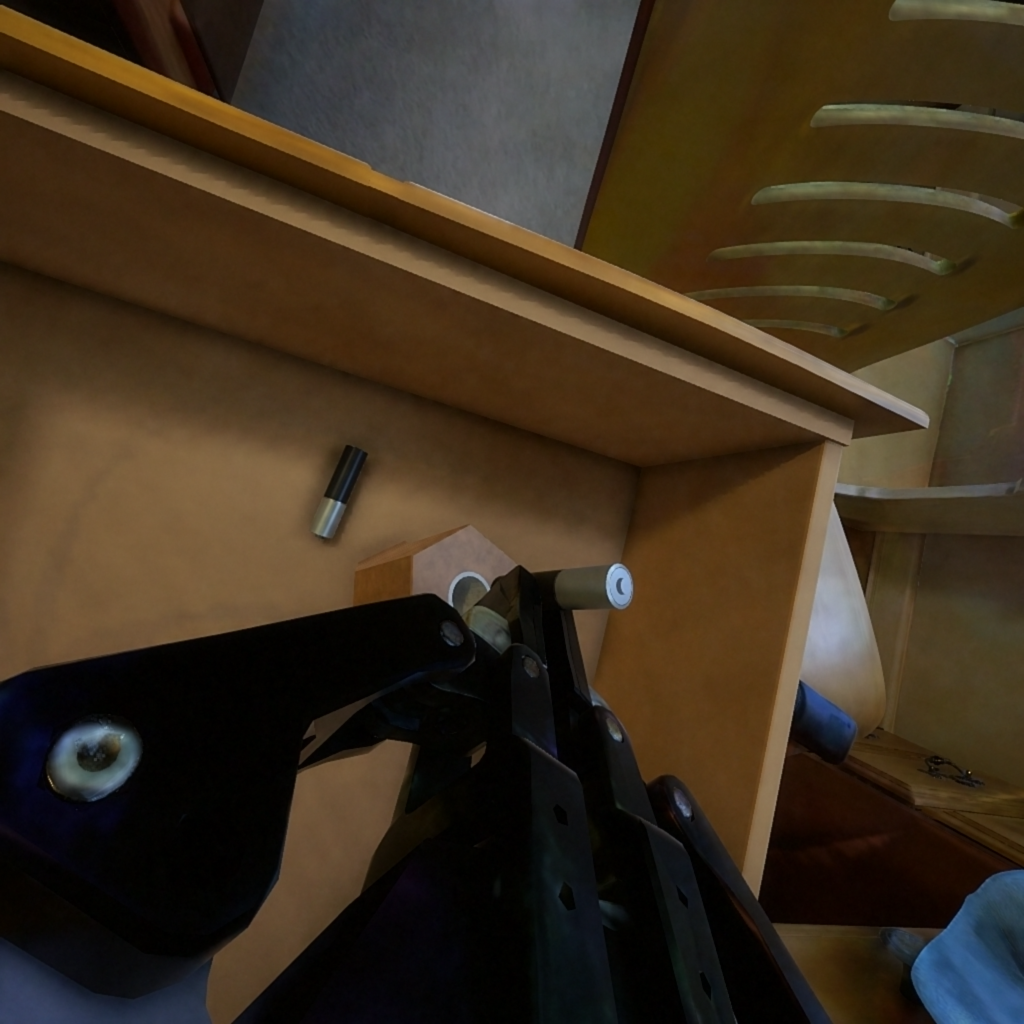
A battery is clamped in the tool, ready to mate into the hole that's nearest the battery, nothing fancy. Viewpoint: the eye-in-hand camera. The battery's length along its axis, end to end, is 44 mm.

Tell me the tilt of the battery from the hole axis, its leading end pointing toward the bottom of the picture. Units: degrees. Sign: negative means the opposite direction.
-3
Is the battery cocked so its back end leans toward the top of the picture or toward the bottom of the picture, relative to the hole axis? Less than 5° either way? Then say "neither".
neither
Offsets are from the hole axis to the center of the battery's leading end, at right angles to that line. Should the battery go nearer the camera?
No
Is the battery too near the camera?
Yes
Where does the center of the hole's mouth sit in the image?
(471, 599)
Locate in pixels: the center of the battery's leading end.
(502, 593)
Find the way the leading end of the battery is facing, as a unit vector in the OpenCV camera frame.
[-0.67, 0.16, 0.73]
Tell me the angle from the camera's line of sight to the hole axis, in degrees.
37°
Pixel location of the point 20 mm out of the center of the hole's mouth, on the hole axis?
(509, 594)
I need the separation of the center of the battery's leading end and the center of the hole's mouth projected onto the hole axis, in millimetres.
23.5 mm
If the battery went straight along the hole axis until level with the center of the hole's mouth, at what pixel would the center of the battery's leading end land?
(456, 599)
